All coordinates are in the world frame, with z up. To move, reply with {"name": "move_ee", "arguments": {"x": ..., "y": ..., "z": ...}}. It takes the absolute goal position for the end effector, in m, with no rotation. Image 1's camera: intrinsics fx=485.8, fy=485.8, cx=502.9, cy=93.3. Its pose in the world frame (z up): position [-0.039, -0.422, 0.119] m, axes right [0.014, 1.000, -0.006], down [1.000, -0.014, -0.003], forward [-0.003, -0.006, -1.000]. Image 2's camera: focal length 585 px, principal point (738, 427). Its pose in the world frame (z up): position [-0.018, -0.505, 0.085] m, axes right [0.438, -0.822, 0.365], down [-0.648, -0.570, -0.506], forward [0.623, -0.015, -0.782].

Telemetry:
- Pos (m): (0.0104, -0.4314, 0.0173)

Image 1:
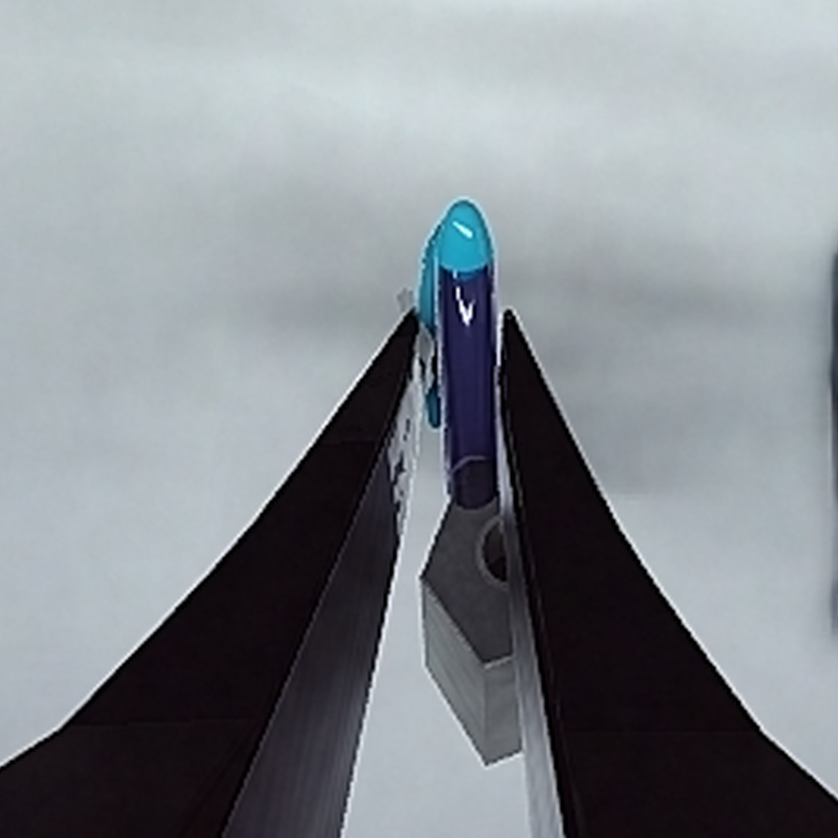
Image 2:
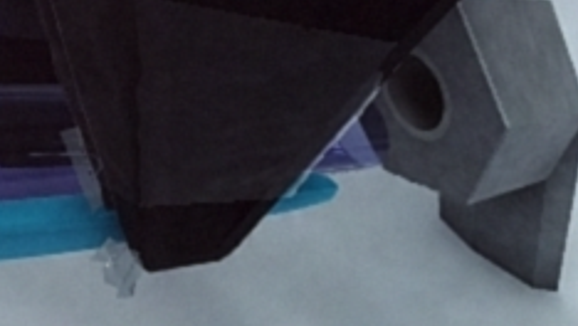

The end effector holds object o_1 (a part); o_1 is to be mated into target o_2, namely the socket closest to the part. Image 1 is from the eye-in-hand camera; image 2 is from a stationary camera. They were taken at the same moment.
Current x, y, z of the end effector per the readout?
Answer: (0.0104, -0.4314, 0.0173)
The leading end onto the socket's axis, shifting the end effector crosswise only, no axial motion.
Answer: {"name": "move_ee", "arguments": {"x": 0.0103, "y": -0.4235, "z": 0.0167}}
